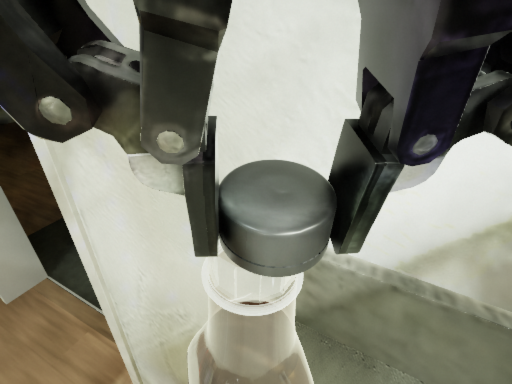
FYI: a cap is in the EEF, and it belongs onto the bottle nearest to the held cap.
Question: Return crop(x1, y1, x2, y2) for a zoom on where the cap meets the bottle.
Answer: crop(150, 60, 410, 320)
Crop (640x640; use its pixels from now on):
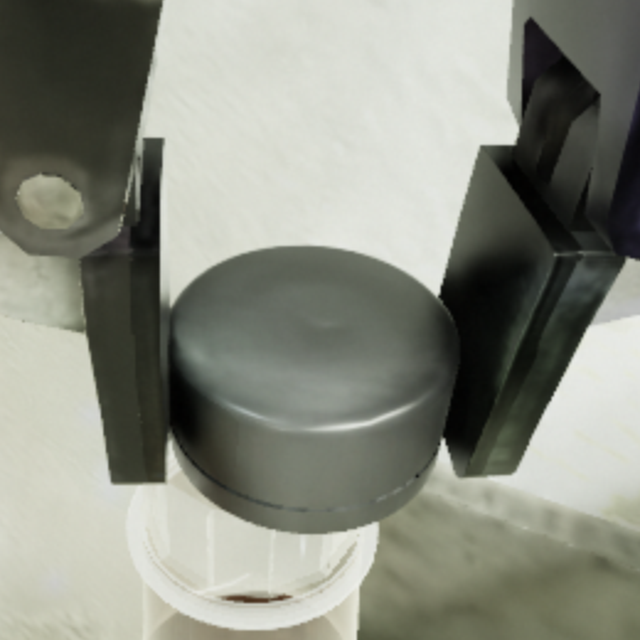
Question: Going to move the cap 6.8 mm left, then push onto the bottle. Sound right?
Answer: No. Tilt the cap's upper end 5° farther from the camera, pivoting on its leading end. Then make that move, and push it straight on.
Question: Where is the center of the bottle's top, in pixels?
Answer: x=255, y=434
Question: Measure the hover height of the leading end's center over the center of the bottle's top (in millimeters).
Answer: 3.3 mm
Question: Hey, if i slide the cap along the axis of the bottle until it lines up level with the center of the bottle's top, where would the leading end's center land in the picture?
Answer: x=302, y=438
